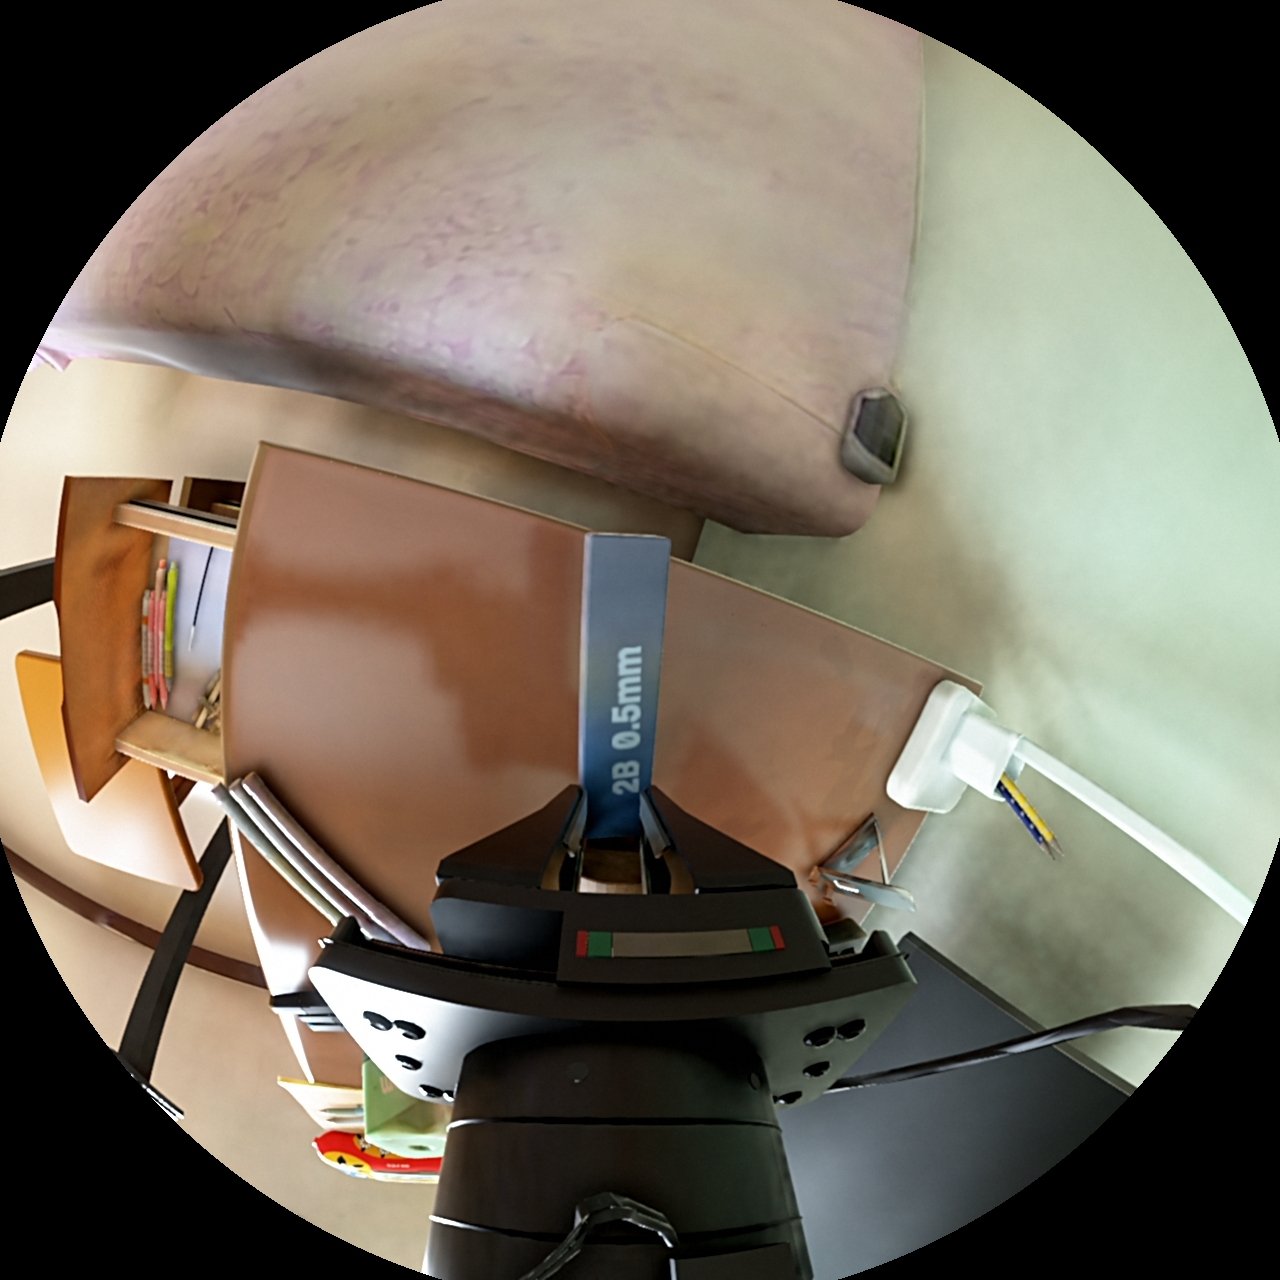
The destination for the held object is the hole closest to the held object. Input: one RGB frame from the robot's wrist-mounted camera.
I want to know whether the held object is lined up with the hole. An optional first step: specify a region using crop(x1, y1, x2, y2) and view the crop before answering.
crop(420, 600, 730, 910)
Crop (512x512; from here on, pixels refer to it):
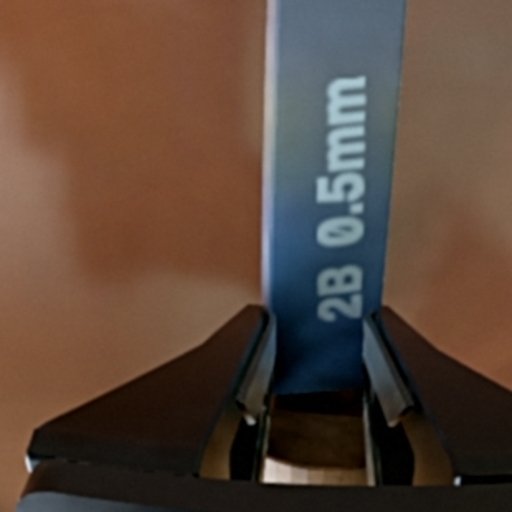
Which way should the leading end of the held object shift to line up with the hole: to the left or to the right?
Right
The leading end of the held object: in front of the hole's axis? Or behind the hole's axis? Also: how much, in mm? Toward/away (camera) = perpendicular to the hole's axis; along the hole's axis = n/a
1 mm behind
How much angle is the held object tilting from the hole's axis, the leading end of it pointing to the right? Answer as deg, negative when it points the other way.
1
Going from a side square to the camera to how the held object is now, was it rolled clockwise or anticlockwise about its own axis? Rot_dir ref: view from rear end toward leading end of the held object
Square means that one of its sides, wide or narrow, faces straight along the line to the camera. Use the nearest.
Anticlockwise
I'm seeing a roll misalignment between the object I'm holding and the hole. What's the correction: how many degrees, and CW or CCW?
15° CW
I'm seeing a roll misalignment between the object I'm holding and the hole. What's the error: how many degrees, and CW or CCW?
15° CCW
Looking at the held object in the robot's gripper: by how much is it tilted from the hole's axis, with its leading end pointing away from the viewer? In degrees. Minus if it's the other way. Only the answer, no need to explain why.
1
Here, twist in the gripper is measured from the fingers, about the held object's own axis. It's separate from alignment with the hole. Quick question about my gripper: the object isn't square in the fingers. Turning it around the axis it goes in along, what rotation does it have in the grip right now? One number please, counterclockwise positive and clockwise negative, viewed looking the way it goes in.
11°
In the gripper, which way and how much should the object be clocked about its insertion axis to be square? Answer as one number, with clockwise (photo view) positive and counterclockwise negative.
11°
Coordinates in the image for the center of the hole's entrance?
(324, 392)
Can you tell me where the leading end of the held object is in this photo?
(316, 373)
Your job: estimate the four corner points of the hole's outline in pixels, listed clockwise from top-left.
(275, 368), (377, 377), (376, 418), (267, 408)
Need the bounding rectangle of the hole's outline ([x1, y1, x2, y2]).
[267, 368, 377, 418]
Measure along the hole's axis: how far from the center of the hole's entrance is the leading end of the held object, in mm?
5 mm
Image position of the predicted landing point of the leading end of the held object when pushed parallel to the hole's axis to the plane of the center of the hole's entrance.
(315, 390)
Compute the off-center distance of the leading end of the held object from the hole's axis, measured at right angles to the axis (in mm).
2
